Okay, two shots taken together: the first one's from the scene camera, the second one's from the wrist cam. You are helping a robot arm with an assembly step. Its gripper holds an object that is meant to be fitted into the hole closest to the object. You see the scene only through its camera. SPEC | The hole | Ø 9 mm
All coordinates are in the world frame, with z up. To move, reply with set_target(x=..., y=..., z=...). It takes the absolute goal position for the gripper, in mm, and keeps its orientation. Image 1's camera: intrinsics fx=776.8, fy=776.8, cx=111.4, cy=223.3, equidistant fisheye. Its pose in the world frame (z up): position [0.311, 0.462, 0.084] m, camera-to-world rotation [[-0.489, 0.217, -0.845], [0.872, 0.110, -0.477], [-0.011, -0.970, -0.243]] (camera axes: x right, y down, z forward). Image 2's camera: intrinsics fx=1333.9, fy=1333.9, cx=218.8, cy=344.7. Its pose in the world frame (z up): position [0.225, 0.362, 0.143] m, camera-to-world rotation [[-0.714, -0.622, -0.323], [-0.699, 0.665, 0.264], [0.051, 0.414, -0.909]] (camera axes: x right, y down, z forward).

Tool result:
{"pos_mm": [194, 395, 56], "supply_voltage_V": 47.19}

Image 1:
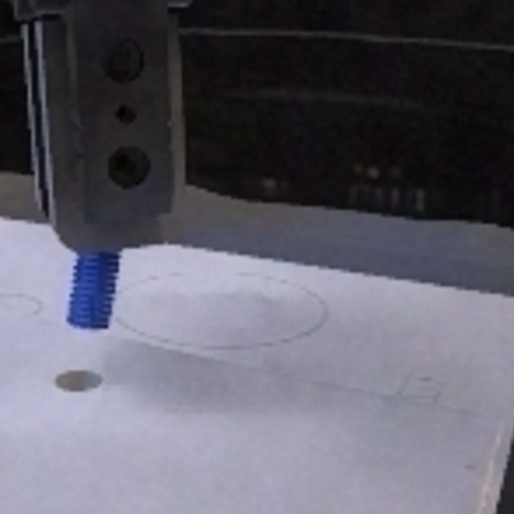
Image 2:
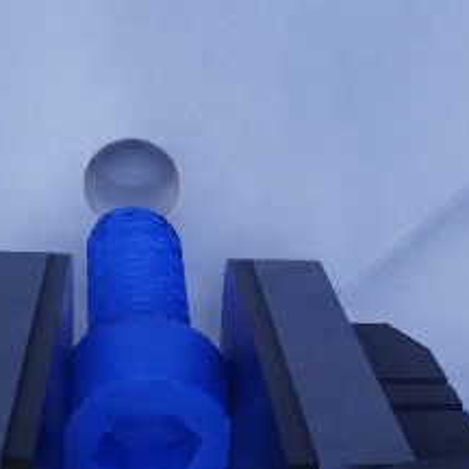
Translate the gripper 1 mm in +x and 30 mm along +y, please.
set_target(x=195, y=425, z=56)
